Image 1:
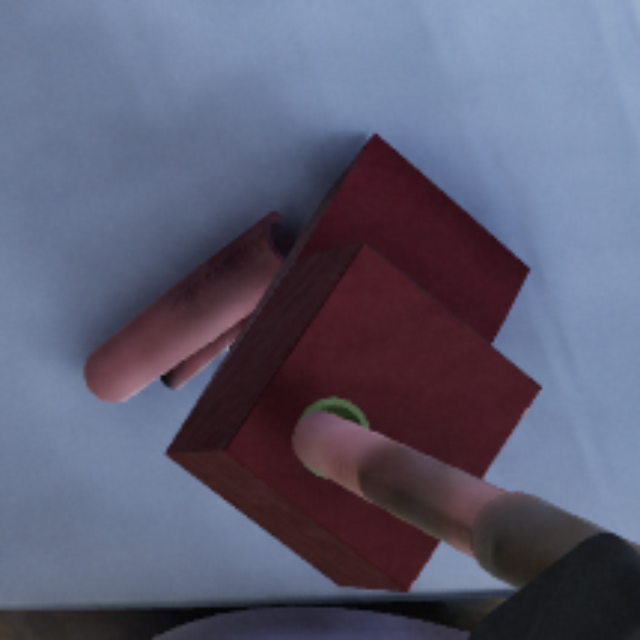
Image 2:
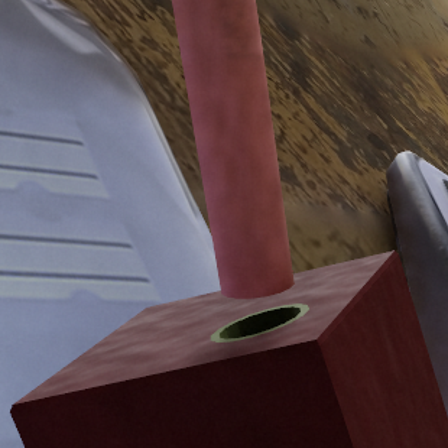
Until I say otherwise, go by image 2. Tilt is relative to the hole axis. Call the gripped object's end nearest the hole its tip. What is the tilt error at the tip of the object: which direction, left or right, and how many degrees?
Left, 10°

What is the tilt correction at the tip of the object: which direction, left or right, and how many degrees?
Right, 10°

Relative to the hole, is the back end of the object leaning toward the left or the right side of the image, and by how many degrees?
Toward the right side, 10 degrees

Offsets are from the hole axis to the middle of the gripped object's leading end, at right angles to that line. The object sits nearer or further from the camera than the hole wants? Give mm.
Nearer, 3.1 mm.

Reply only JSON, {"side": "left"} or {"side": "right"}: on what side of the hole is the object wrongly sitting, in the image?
{"side": "right"}

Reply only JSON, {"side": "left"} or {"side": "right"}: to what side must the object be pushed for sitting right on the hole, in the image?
{"side": "left"}

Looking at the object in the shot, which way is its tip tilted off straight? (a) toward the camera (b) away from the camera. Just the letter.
b

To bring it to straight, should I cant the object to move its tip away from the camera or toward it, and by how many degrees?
Tip toward the camera, 6°
